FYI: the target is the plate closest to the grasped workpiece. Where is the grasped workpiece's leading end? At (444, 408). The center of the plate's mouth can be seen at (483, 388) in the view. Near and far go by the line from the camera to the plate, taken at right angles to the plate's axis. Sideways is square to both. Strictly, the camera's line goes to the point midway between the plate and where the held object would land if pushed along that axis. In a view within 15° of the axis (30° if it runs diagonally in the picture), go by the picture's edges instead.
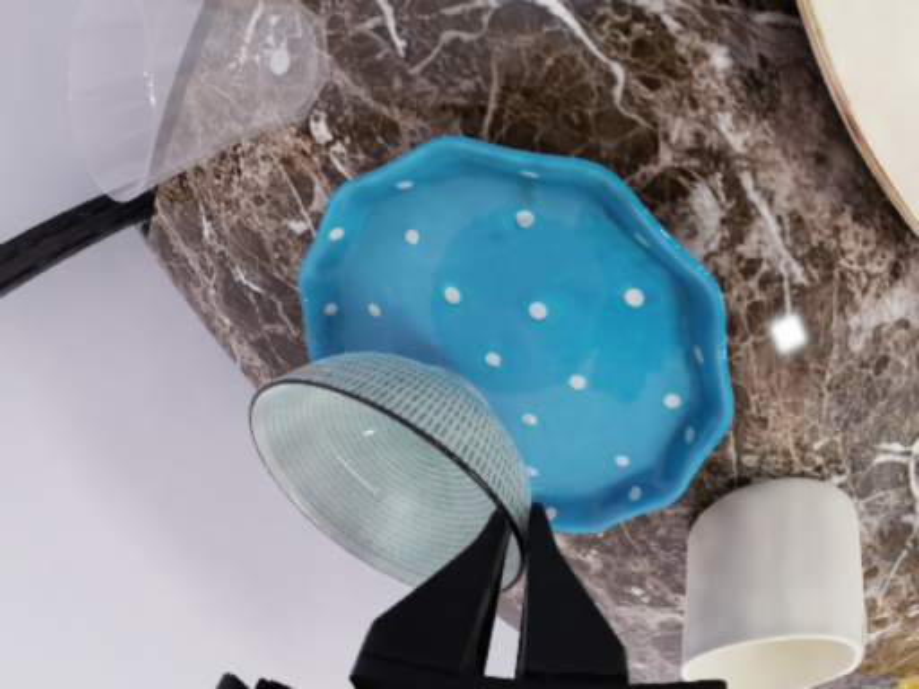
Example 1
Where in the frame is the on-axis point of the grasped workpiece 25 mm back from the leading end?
(416, 447)

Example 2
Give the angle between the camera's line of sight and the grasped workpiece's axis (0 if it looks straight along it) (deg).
50

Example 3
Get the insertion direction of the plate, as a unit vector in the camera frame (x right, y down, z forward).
[0.41, -0.51, 0.75]

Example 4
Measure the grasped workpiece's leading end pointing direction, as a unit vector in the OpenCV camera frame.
[0.42, -0.52, 0.74]

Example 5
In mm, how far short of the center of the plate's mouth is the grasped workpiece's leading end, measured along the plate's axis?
7.9 mm

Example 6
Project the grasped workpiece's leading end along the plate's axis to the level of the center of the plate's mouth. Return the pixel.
(452, 397)

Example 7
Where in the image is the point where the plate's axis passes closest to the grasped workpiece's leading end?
(475, 399)

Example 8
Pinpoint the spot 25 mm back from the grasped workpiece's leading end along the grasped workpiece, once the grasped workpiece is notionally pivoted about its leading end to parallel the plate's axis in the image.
(416, 447)

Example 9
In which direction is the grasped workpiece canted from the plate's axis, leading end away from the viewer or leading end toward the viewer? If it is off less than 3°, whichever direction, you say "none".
none

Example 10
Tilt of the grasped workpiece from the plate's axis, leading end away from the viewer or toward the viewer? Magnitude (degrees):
1° toward

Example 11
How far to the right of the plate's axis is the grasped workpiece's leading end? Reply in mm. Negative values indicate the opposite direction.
-8.7

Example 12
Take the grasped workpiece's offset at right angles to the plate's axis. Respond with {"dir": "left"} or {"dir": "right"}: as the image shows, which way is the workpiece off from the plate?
{"dir": "left"}

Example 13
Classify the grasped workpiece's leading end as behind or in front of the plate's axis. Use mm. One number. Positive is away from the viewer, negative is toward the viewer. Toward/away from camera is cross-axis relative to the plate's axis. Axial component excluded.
+15.4
